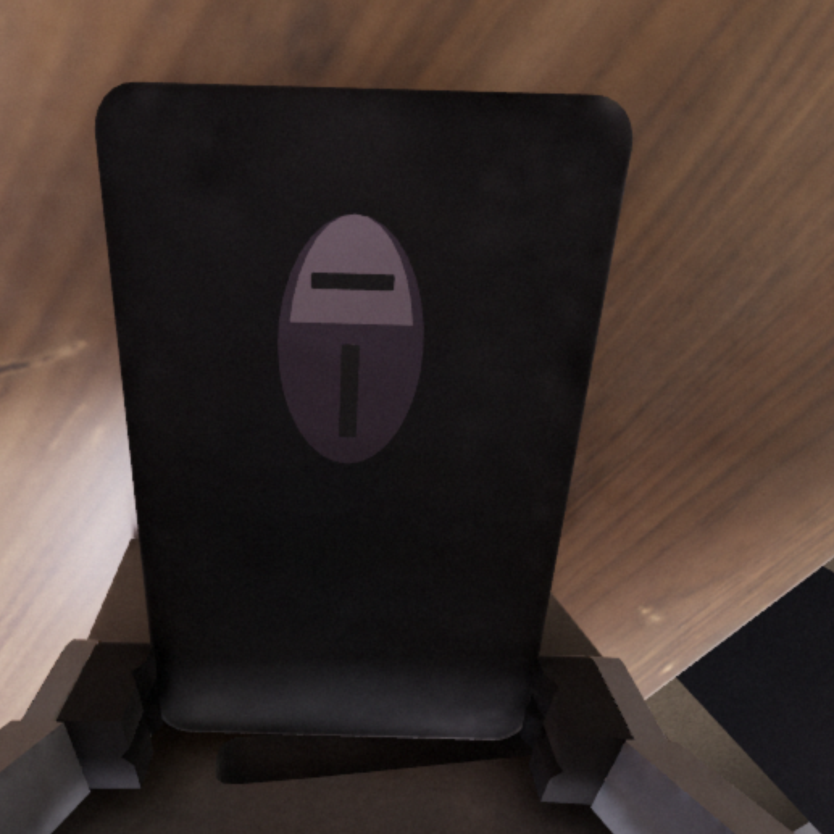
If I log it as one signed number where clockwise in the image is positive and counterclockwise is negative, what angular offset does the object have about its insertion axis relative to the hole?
8°
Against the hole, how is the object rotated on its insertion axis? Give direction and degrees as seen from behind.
Clockwise 8°
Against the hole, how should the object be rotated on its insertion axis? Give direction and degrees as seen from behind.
Anticlockwise 8°
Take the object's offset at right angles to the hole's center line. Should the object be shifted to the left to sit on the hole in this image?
No
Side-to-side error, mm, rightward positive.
-12 mm
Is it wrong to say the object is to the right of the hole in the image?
Yes
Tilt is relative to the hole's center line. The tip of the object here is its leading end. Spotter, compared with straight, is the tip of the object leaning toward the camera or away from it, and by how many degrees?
Toward the camera, 6°
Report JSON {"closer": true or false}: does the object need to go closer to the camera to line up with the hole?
{"closer": false}
